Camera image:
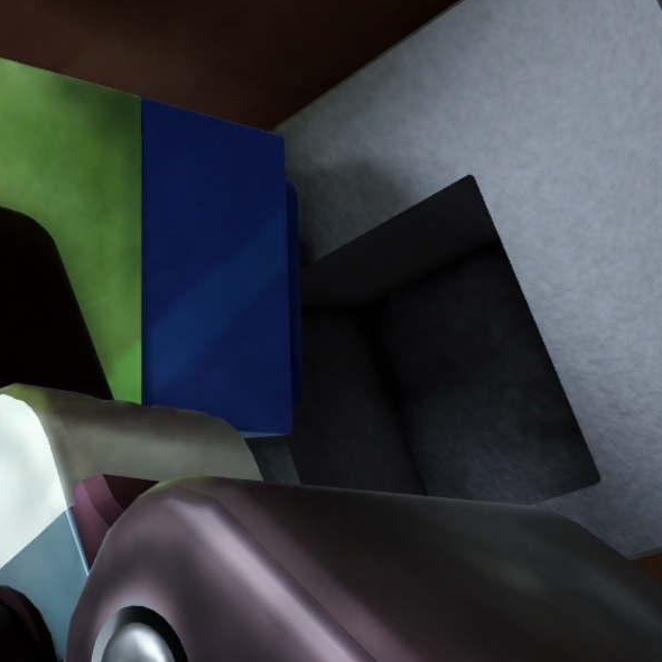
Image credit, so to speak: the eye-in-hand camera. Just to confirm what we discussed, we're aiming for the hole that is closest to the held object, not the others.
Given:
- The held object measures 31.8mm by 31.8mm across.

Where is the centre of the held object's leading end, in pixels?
[220, 308]
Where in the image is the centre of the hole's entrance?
[397, 380]
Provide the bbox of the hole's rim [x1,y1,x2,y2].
[241, 172, 602, 570]
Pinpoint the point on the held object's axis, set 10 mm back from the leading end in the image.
[153, 298]
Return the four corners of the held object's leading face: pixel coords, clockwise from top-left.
[150, 222], [299, 171], [306, 413], [151, 428]
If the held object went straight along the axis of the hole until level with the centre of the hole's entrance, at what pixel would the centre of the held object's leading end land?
[251, 309]
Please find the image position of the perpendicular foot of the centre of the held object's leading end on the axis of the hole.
[367, 381]
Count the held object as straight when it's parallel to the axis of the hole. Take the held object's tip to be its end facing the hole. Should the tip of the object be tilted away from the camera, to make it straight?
Yes
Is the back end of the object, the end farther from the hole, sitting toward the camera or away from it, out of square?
Away from it
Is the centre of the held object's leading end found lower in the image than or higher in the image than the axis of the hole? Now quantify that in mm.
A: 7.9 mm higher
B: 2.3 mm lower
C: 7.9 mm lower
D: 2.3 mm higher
A
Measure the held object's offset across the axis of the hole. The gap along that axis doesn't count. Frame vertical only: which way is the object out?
Toward the top
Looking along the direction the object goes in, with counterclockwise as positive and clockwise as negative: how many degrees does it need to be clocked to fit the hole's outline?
16.0°
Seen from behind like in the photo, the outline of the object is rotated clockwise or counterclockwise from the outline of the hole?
clockwise
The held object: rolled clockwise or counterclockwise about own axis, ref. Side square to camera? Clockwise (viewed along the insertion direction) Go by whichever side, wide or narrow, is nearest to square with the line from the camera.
Counterclockwise
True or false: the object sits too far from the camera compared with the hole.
True
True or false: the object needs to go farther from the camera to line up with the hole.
False
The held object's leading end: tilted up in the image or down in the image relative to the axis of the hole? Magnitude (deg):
5.0 degrees down
